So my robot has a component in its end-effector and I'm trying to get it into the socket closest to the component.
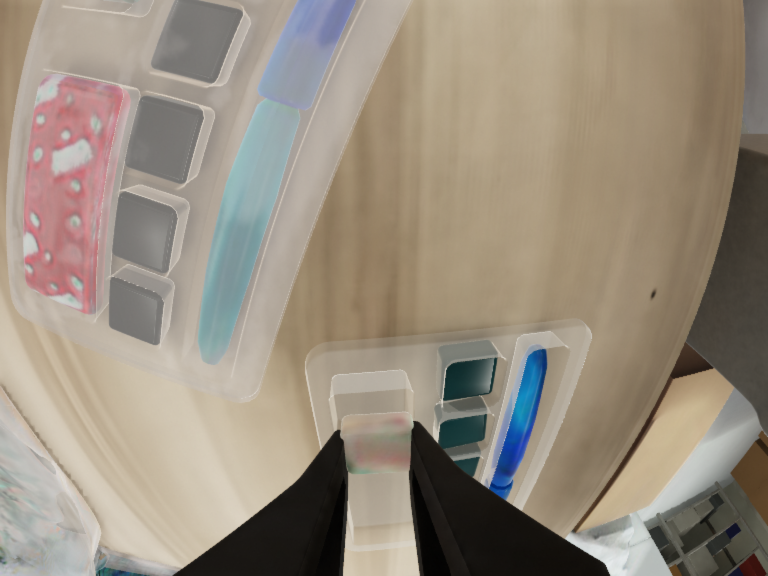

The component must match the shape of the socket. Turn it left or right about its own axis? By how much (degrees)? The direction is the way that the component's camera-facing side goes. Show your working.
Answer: Across its leading end, its midline runs from [345, 434] to [411, 430]
Matched to the socket, that would run from [345, 433] to [411, 431]
So it's rolled about 2° left
Answer: right, 2°

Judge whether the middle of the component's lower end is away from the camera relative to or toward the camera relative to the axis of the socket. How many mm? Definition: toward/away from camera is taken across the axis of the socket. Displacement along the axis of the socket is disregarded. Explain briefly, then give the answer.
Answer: Leading end at [378, 433], socket at [373, 419]
Gap along the axis ≈ 14.8 mm
Pushed straight in, it lands at [374, 400]
Its miss has a component of 18.8 px toward the camera
Scale that way ≈ 1.97 px/mm
Offset = 18.8 / 1.97 = 9.5 mm
Answer: toward, 9.5 mm

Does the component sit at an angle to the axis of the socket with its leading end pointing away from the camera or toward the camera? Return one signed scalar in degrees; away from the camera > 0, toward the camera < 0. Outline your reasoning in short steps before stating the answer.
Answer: If it were straight, the component would be seen about 49° from end-on
It's seen about 43° from end-on
Its tail end leans 49 - 43 = 6° toward the camera, so its leading end points away from the camera
Answer: 6

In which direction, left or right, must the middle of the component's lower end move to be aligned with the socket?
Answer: left
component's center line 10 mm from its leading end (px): [379, 456]
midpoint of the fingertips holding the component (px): [377, 440]
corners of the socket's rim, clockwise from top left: [327, 395], [415, 388], [412, 439], [335, 446]
